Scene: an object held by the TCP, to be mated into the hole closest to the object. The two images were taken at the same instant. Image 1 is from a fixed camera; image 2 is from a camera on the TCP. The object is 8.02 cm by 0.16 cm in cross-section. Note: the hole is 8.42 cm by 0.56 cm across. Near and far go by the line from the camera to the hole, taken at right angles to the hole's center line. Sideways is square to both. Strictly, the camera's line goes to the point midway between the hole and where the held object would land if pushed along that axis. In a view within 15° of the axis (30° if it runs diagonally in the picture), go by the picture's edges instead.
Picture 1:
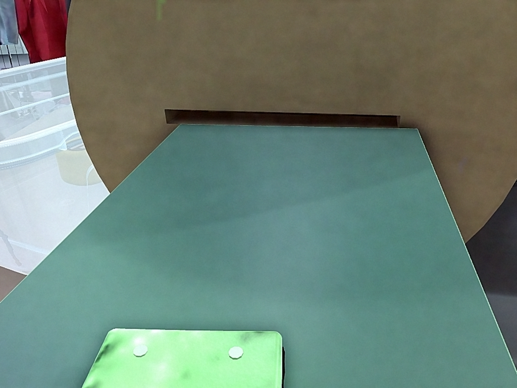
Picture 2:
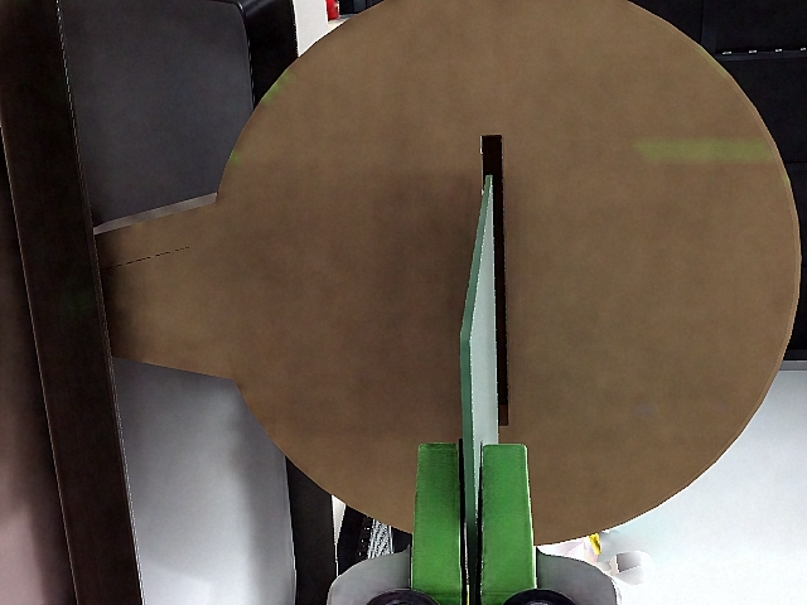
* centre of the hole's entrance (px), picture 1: [274, 119]
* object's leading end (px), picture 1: [292, 128]
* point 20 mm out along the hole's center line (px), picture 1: [261, 139]
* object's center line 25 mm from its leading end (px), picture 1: [282, 158]
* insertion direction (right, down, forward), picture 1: [0.24, -0.46, 0.85]
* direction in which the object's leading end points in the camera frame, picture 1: [0.18, -0.48, 0.86]
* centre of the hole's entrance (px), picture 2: [495, 286]
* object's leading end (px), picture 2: [492, 317]
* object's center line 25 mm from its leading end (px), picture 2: [490, 351]
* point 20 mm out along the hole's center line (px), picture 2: [495, 306]
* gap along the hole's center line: 6 mm
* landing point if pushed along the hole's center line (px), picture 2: [492, 312]
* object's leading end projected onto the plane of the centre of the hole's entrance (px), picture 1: [295, 123]
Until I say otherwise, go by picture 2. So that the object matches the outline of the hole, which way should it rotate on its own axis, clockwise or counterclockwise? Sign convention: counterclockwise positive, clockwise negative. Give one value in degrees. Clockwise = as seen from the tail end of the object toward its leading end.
0
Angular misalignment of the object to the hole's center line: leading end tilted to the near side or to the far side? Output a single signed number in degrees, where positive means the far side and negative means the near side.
-3
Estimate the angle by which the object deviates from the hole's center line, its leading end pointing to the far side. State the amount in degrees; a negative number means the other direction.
-3
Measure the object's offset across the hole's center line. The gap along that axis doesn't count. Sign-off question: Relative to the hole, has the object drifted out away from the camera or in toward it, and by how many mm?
Out away from the camera, 7 mm
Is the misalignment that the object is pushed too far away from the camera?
Yes
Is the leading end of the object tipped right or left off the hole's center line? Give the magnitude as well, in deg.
1° right
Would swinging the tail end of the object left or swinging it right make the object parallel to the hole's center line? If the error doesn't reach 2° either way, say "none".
none
